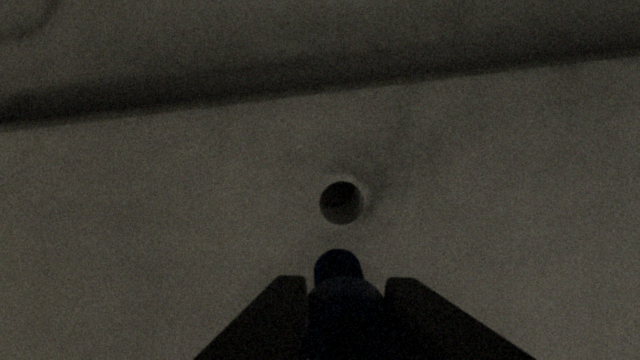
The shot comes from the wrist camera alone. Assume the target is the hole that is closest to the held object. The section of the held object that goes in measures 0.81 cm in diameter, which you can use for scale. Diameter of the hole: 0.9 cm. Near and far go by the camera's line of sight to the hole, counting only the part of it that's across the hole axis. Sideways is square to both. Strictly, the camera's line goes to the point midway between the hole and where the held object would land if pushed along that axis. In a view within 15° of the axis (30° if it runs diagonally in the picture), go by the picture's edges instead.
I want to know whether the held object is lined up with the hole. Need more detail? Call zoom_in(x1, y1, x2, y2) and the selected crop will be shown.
zoom_in(200, 110, 450, 360)
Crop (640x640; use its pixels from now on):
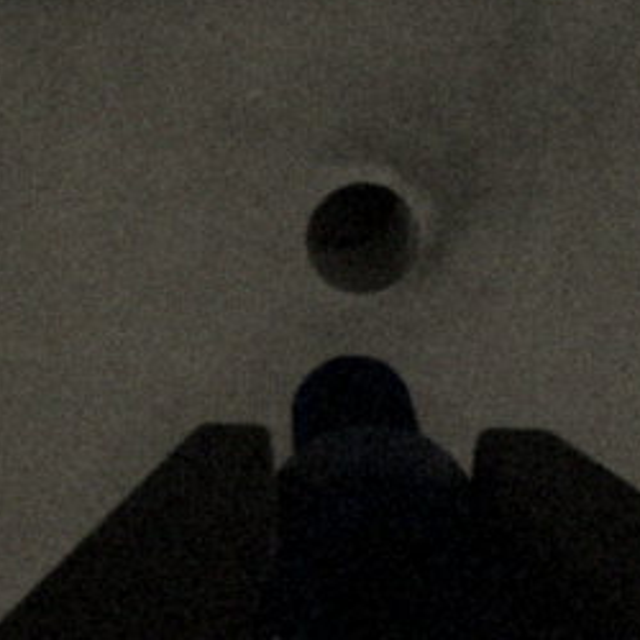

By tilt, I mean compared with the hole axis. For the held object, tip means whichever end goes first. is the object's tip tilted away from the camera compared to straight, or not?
yes

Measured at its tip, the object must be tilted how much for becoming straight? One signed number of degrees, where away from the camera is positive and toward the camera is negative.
-2°

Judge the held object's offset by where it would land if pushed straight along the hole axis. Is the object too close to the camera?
No.

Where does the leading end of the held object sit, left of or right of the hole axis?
Left

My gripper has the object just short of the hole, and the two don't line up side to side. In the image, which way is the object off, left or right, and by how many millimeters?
Left, 5.3 mm

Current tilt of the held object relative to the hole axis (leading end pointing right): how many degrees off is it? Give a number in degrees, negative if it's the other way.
3

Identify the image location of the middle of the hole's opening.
(363, 238)

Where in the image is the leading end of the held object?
(351, 410)

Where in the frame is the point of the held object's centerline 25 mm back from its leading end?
(374, 561)

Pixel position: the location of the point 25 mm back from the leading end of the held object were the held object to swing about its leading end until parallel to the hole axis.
(401, 565)

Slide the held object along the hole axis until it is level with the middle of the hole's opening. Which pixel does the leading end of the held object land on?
(316, 301)
